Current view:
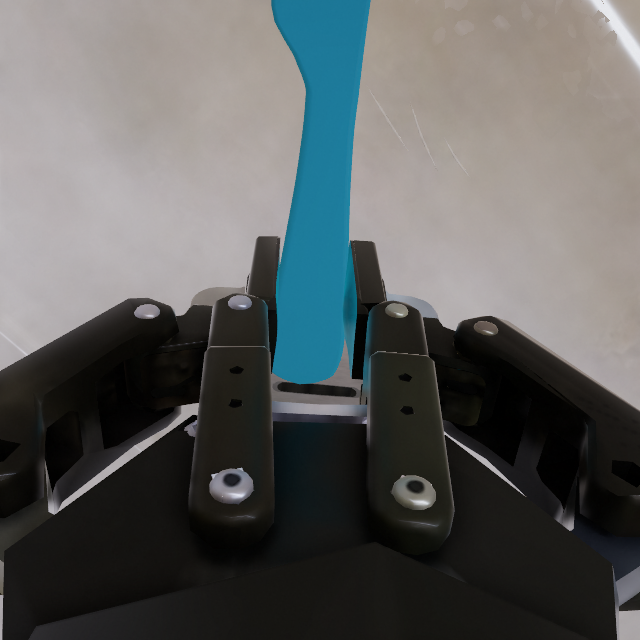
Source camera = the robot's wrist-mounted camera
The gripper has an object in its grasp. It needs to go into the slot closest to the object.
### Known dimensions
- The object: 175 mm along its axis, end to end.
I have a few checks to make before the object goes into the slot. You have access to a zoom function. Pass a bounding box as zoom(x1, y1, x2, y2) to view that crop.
zoom(100, 150, 490, 540)
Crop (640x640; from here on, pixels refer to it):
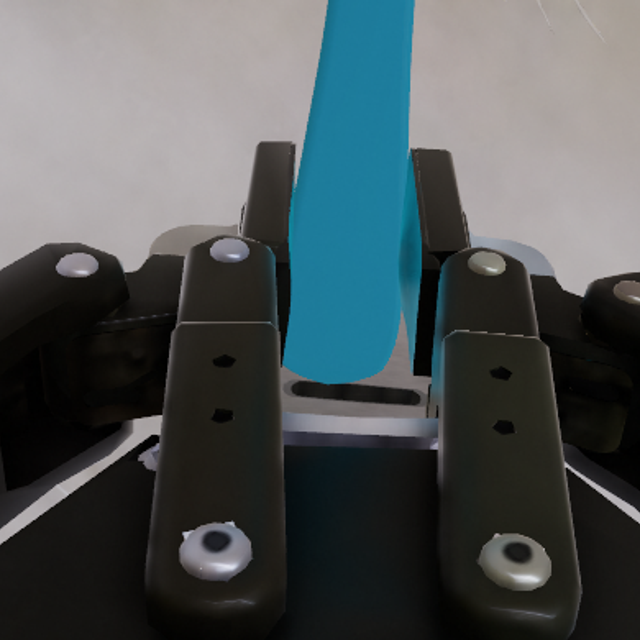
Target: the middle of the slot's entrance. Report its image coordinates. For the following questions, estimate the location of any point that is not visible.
[356, 392]
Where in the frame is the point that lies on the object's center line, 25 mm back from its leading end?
[341, 269]
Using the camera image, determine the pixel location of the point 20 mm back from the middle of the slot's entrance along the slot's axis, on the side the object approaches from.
[365, 300]
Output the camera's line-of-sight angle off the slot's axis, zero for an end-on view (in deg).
65
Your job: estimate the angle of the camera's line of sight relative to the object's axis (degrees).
51
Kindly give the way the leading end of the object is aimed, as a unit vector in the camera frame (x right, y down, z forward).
[-0.10, 0.83, 0.55]
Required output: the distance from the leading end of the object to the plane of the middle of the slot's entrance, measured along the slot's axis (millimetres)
6.7
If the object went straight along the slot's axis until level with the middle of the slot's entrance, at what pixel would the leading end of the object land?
[326, 409]
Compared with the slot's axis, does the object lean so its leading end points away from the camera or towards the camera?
away
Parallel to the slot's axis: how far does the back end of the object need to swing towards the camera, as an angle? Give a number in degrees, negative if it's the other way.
-14
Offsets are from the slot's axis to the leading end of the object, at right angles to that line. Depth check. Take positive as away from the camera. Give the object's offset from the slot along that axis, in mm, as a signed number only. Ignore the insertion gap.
-8.8
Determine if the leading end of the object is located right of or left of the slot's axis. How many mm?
5.6 mm left
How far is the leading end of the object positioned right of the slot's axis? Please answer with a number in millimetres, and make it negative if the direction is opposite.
-5.6
